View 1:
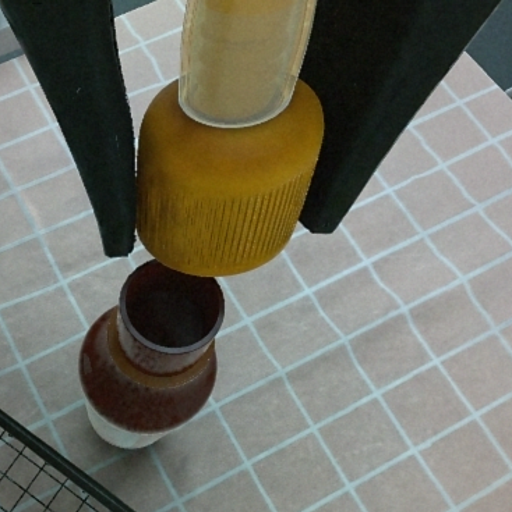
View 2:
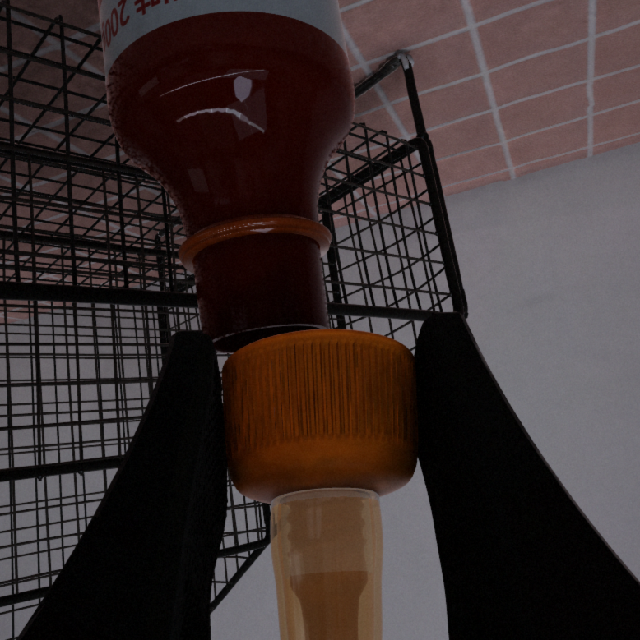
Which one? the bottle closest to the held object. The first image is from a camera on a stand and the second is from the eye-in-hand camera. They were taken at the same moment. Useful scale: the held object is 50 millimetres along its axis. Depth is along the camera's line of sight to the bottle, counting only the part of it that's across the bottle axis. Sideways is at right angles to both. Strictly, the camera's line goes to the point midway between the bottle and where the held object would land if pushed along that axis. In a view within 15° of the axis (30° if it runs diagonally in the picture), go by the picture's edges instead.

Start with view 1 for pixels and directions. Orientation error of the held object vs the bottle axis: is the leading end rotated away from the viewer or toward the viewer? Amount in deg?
9° toward
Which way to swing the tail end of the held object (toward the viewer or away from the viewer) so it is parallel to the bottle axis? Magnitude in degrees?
9° toward
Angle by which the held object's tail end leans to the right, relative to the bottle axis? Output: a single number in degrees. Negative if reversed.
-11
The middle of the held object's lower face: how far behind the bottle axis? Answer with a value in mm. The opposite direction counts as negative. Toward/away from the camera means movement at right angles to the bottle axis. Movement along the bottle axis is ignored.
16
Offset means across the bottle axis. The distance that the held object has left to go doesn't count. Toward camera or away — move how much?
16 mm toward the camera.
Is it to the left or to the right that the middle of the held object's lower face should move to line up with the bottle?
left
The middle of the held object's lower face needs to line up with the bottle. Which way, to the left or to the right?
left
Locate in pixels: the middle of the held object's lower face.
[212, 219]
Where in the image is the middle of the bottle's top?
[172, 303]
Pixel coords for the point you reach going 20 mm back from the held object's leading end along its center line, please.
[232, 110]
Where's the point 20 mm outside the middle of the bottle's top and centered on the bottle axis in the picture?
[194, 248]
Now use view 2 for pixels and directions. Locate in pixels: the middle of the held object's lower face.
[318, 367]
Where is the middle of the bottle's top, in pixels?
[267, 339]
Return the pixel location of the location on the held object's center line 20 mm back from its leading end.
[325, 486]
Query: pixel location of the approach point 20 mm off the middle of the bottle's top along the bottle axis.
[281, 444]
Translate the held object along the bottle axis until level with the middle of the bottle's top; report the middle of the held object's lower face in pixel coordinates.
[311, 317]
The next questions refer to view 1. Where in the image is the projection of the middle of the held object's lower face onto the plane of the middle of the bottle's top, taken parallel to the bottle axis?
[201, 245]
